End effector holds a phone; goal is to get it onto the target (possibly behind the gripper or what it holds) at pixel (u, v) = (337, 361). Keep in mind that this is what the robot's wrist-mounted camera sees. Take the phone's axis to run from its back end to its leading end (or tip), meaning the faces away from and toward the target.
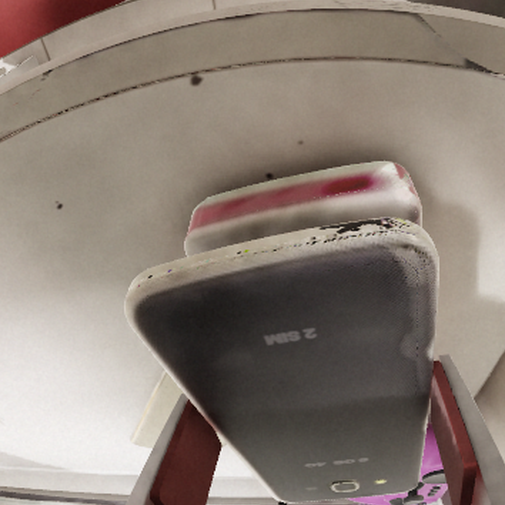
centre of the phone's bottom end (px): (321, 412)
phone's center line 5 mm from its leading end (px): (322, 424)
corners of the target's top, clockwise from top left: (186, 252), (413, 209), (412, 421), (301, 432)
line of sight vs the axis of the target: 57.9°
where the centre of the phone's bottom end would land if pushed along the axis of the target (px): (319, 336)
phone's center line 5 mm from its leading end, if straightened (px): (322, 425)

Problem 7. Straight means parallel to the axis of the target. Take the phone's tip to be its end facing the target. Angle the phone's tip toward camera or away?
toward

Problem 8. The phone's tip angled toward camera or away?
away

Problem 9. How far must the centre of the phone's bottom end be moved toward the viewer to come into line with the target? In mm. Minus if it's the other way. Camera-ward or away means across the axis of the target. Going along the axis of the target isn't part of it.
-19

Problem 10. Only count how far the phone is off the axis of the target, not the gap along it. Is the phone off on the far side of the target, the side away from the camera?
No

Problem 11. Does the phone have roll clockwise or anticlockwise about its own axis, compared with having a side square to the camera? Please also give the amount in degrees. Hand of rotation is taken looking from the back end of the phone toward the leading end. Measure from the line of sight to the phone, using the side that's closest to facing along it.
8.8° anticlockwise

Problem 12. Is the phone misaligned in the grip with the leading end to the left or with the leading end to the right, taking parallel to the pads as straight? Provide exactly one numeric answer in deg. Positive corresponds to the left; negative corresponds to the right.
-0.5

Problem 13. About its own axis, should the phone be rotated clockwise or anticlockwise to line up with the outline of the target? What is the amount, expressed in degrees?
1.0° anticlockwise

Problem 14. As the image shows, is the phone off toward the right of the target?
No

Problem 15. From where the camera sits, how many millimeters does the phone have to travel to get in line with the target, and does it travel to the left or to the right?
7 mm, to the right
